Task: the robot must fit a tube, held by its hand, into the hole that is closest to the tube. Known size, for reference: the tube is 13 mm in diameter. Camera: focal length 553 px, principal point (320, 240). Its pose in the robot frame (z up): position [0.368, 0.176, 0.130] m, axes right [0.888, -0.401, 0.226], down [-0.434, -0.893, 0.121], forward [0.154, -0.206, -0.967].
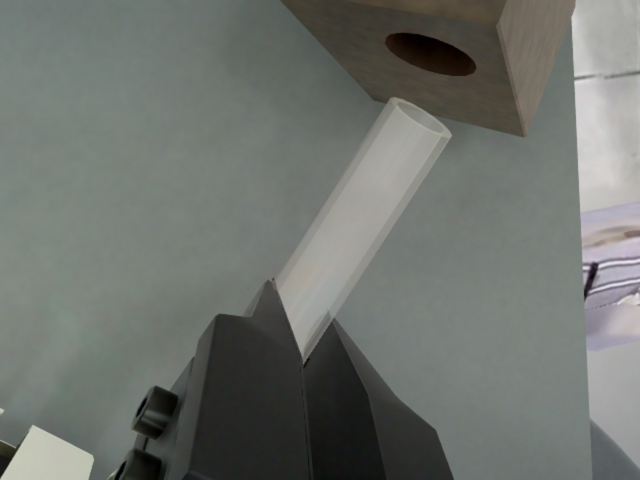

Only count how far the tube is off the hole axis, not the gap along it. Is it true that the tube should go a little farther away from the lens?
No
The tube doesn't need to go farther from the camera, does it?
No, it doesn't.
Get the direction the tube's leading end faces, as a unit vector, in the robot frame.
[0.83, 0.55, 0.09]
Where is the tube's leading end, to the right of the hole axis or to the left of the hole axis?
Right
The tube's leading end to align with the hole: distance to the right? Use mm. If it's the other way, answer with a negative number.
-2.2
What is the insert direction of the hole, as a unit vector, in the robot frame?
[0.71, 0.71, 0.00]
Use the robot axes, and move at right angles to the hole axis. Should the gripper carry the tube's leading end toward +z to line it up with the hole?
Yes
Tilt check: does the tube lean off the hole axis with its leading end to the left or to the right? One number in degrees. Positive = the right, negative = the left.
13
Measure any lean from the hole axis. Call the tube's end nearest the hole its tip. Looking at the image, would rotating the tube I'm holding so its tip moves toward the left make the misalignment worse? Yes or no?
No
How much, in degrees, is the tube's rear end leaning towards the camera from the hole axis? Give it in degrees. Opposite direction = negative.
-1
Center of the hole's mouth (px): (429, 55)
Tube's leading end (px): (420, 117)
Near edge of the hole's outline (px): (435, 38)
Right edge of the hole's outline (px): (475, 70)
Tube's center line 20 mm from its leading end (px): (360, 211)
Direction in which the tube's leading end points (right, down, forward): [0.54, -0.84, -0.07]
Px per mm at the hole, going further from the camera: 2.1
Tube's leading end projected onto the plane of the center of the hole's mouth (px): (436, 76)
